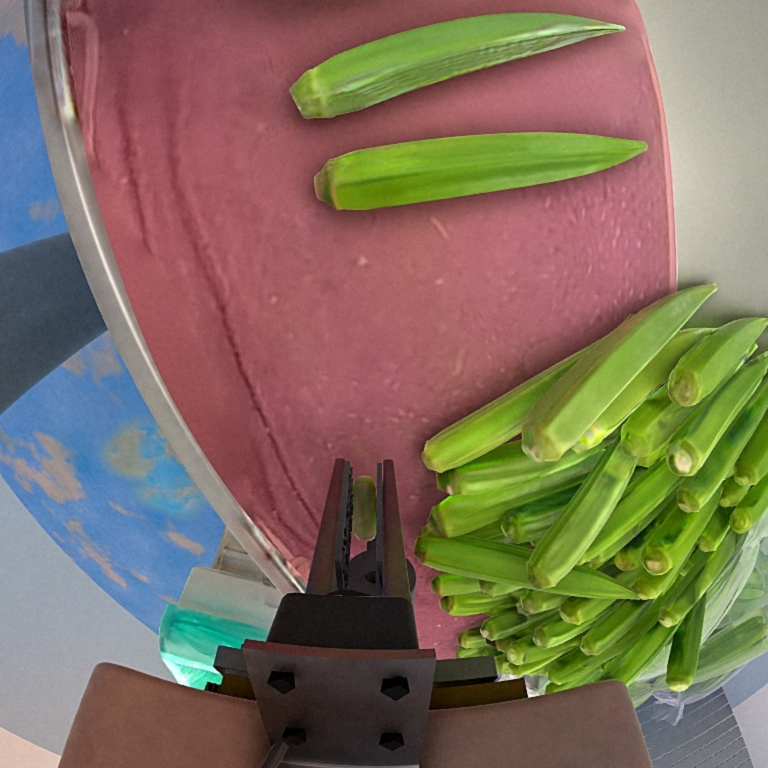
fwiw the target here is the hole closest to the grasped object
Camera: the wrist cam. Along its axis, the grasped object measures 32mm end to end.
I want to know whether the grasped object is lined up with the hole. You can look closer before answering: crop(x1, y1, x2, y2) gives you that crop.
crop(280, 460, 440, 620)
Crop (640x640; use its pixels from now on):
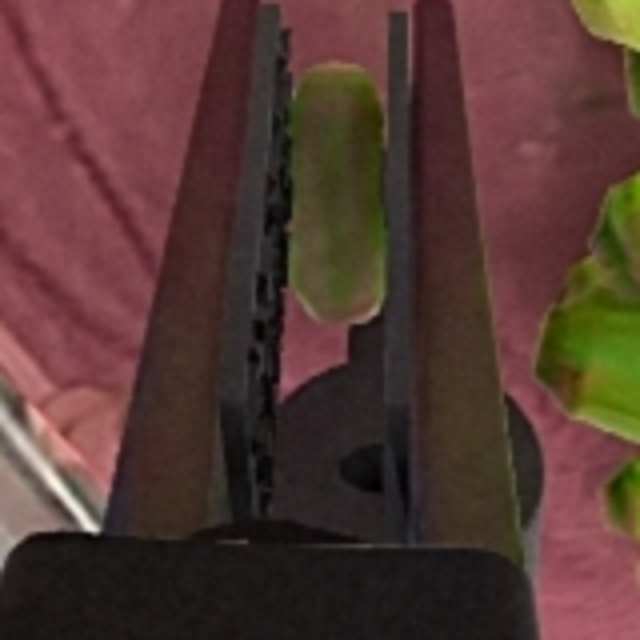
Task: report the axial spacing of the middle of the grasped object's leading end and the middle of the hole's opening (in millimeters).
23.0 mm
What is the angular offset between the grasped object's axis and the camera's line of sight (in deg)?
51 deg
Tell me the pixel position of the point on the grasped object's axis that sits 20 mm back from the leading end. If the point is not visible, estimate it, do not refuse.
(331, 167)
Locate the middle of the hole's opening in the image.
(395, 467)
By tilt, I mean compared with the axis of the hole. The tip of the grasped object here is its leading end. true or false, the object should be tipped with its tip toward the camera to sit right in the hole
false
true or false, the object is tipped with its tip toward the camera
true
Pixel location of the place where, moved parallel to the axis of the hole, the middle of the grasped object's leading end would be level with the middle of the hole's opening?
(354, 420)
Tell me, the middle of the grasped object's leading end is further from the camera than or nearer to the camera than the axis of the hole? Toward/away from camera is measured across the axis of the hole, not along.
Further
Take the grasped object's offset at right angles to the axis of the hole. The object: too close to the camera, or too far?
Too far
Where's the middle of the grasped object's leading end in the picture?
(343, 310)
